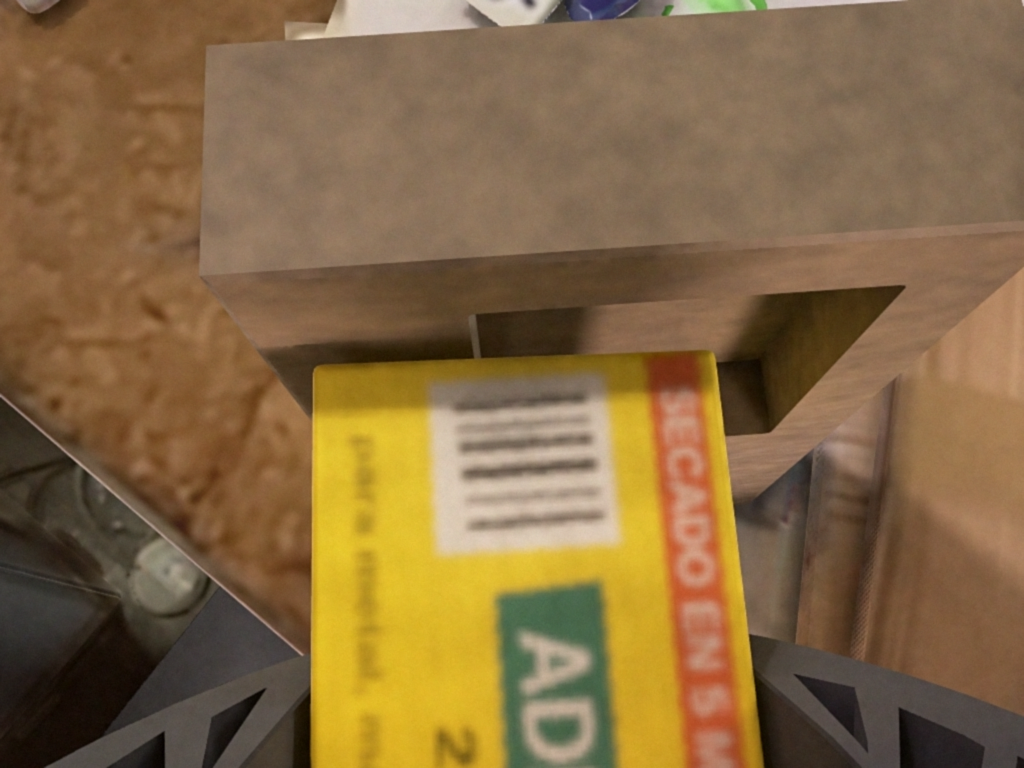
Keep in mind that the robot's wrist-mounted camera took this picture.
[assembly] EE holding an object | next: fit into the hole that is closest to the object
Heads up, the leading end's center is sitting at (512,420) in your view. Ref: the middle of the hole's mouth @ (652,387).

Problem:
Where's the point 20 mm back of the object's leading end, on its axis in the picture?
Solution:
(523,577)
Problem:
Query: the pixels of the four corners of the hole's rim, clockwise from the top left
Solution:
(467,314), (908,284), (769,433), (488,452)
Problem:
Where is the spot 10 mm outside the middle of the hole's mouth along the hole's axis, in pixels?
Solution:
(661,464)
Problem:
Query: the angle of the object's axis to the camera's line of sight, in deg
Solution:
75
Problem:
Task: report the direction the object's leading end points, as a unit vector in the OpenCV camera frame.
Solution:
[-0.07, -0.95, 0.30]
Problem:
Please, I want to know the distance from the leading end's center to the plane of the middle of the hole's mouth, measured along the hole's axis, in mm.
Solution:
2.1
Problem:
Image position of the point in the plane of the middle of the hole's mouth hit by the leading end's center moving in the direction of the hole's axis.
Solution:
(511,405)
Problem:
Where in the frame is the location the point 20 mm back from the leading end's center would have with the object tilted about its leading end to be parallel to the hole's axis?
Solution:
(523,577)
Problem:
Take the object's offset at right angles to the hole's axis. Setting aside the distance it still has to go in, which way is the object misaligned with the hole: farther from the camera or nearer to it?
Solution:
Farther
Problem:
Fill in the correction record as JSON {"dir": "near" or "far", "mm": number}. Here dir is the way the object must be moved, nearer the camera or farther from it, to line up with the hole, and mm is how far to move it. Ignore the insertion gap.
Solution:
{"dir": "near", "mm": 2.2}
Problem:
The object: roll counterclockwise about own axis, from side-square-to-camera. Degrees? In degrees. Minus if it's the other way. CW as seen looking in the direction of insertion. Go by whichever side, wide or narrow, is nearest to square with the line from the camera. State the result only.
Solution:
-1
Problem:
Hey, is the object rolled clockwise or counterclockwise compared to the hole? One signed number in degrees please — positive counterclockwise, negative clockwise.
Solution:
-1
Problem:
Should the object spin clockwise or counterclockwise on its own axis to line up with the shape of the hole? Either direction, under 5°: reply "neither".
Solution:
neither
